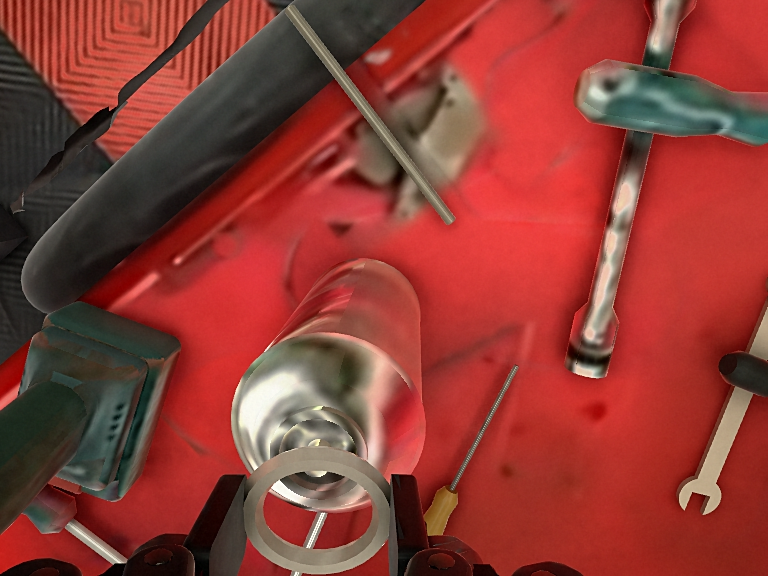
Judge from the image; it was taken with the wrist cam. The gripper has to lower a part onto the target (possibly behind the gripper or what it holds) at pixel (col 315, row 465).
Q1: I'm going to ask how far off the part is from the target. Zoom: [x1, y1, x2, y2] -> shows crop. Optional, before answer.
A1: [220, 376, 420, 576]
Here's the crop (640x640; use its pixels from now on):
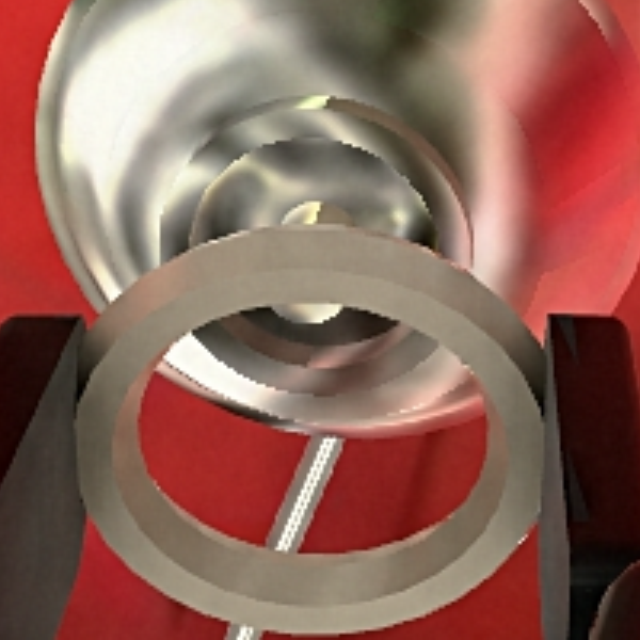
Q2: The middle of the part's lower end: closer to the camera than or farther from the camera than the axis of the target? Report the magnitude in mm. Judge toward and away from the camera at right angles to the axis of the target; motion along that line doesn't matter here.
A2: 0 mm
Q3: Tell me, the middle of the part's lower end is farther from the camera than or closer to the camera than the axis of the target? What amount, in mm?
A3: 0 mm
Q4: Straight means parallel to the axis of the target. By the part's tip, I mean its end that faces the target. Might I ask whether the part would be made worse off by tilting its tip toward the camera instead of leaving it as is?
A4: Yes
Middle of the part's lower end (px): [316, 411]
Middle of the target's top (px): [304, 285]
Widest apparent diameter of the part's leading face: 482 px
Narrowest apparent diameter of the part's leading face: 373 px
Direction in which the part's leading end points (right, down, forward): [-0.02, -0.39, 0.92]
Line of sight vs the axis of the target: 31 degrees
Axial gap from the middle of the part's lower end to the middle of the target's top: 18 mm
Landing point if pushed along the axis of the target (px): [347, 298]
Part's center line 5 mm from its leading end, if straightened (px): [306, 446]
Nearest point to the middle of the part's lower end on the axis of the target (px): [269, 396]
